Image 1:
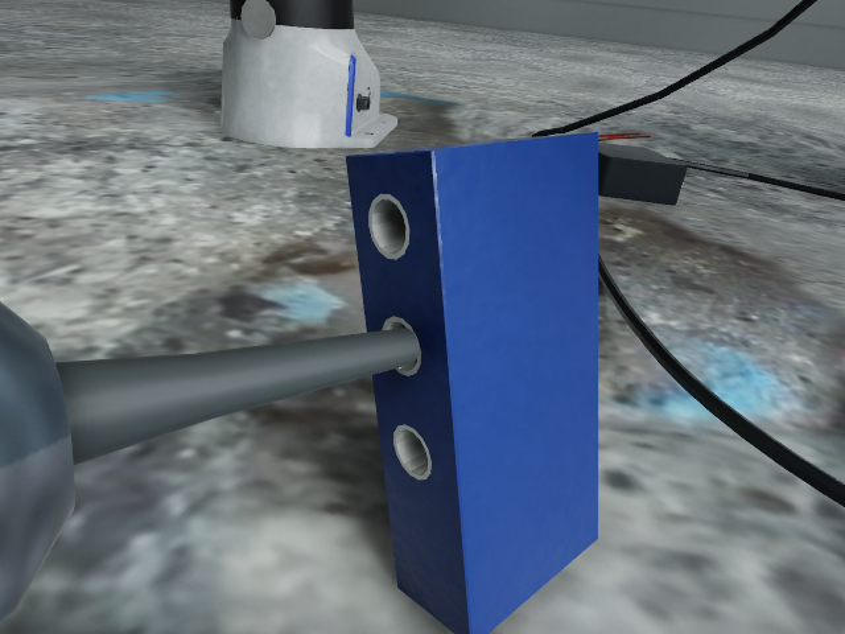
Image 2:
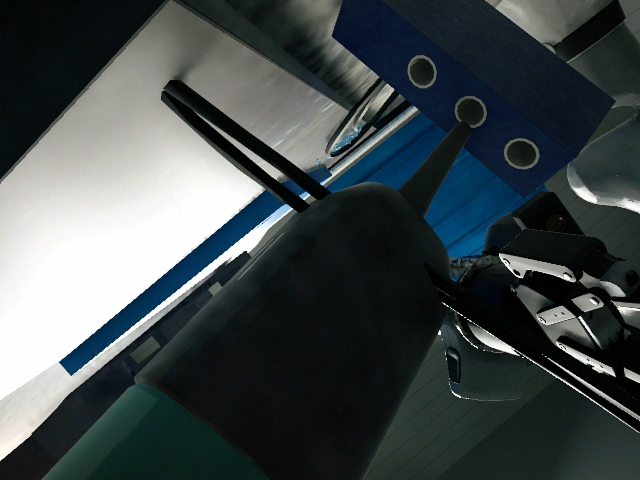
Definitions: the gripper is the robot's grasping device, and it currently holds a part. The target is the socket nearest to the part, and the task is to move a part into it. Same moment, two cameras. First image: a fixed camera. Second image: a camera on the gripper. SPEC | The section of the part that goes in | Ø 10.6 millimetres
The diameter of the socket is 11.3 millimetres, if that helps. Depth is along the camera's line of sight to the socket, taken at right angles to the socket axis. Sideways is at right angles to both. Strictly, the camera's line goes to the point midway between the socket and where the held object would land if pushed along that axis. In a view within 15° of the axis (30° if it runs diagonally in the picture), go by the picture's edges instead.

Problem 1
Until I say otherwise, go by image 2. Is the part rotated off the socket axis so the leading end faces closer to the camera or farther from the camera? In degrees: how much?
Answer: farther, 3 deg
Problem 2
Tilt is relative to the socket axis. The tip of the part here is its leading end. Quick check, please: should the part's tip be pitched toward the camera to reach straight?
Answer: Yes
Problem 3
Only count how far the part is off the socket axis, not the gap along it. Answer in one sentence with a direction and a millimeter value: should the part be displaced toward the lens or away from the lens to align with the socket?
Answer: It should be displaced 6 mm toward the lens.
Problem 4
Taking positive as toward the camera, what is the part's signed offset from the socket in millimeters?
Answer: -6 mm
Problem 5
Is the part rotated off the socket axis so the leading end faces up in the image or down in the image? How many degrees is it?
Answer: up, 7 deg
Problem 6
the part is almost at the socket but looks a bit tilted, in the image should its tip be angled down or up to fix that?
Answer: its tip should be angled down.
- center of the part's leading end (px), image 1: [407, 346]
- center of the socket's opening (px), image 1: [400, 346]
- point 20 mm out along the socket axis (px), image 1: [322, 375]
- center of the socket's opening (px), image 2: [470, 112]
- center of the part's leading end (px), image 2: [462, 130]
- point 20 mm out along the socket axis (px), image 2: [446, 133]
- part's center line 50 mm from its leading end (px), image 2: [412, 200]
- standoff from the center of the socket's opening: 3 mm
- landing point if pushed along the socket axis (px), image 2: [466, 126]
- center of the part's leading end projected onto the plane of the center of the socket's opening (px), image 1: [418, 341]
